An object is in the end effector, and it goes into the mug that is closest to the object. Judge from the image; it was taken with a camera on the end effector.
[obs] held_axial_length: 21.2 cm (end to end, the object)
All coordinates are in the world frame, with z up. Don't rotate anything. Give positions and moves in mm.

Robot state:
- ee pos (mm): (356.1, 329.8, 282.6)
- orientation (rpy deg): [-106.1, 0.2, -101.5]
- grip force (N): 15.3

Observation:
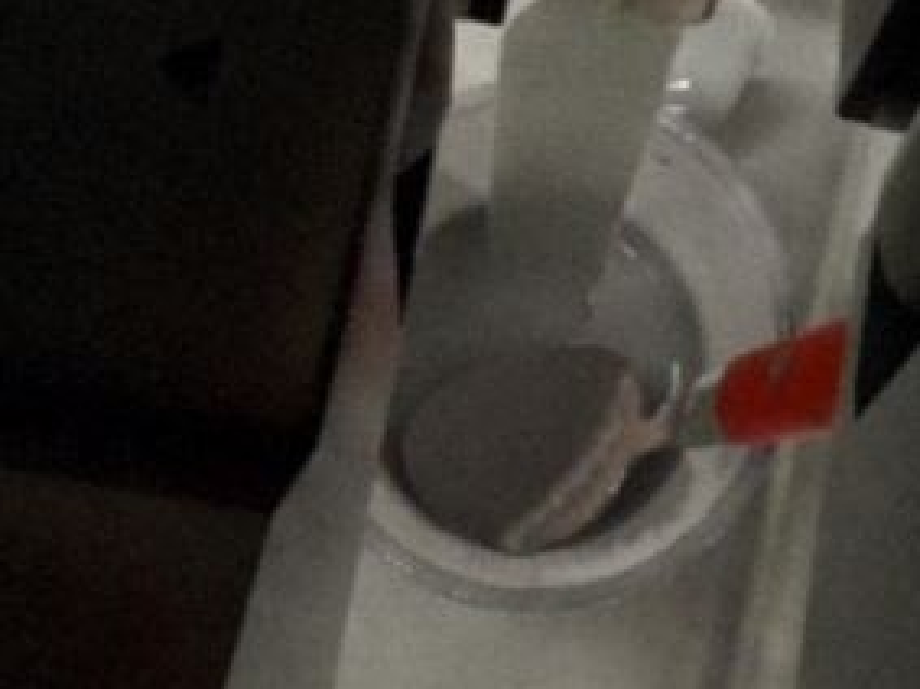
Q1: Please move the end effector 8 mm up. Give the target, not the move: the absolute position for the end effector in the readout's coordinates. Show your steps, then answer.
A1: Now at (356.1, 329.8, 282.6)
Move by (0.0, 0.0, 8.0)
x: 356.1 + 0.0 = 356.1
y: 329.8 + 0.0 = 329.8
z: 282.6 + 8.0 = 290.6
Answer: (356.1, 329.8, 290.6)

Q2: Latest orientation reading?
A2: [-106.1, 0.2, -101.5]
